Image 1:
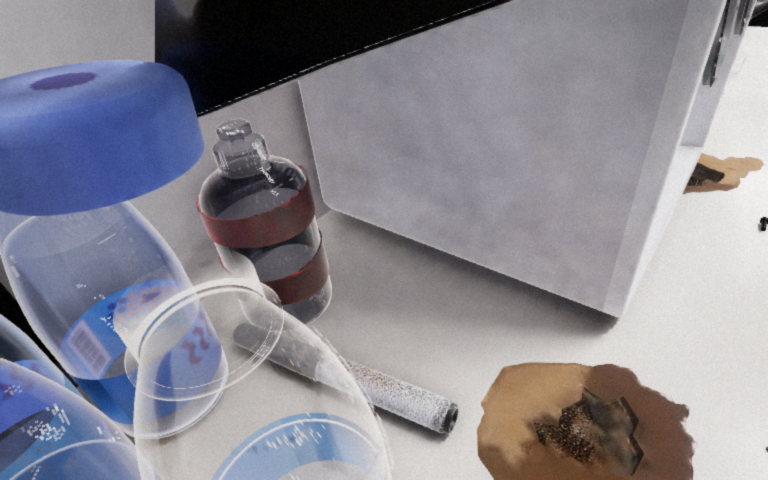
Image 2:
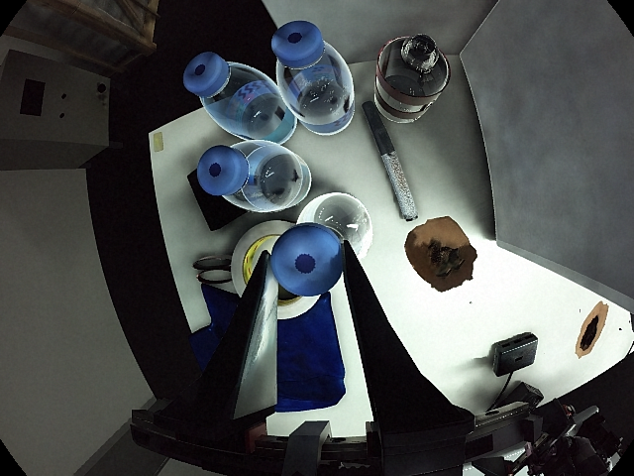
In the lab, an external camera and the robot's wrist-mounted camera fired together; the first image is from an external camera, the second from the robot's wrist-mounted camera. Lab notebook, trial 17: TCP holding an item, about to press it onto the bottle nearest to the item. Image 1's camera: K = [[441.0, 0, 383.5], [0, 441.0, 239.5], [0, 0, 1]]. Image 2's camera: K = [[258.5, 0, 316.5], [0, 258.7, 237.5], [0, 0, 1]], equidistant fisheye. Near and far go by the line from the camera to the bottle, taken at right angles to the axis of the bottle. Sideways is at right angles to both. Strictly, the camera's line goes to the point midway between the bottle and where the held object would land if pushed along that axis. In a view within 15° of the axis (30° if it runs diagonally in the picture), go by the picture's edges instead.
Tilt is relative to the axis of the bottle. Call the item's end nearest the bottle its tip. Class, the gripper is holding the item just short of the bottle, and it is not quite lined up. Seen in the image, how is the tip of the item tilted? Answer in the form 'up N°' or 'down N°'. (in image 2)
up 2°

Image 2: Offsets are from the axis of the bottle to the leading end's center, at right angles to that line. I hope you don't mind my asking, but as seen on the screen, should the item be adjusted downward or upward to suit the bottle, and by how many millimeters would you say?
Downward, 3 mm

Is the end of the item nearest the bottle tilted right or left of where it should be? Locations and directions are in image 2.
left

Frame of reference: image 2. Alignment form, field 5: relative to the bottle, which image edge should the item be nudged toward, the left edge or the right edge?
Right edge
